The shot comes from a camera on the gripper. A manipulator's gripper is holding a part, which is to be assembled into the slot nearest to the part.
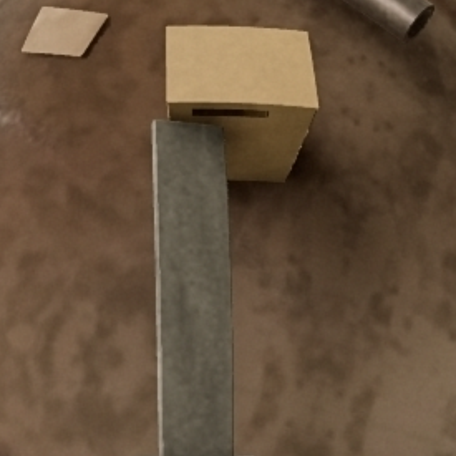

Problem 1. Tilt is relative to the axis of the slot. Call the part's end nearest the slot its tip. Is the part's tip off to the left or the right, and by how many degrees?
The left, 2°
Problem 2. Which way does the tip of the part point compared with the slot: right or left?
Left
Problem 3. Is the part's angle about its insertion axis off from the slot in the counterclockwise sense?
No.
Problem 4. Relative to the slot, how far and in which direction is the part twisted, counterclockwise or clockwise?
It's twisted 17° clockwise.
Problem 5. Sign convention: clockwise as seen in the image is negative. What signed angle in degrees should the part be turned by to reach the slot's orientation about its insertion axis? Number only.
17
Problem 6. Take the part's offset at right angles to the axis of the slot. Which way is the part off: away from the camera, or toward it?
away
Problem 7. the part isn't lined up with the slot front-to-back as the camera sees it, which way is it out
back, away from the camera
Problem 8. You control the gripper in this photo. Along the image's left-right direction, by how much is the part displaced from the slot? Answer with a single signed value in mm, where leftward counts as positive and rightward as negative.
+14.3 mm
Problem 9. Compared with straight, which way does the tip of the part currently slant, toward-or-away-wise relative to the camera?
Toward the camera
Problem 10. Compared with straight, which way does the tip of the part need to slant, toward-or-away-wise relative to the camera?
Away from the camera
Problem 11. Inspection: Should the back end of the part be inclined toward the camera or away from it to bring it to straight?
The back end should be inclined 3° toward the camera.
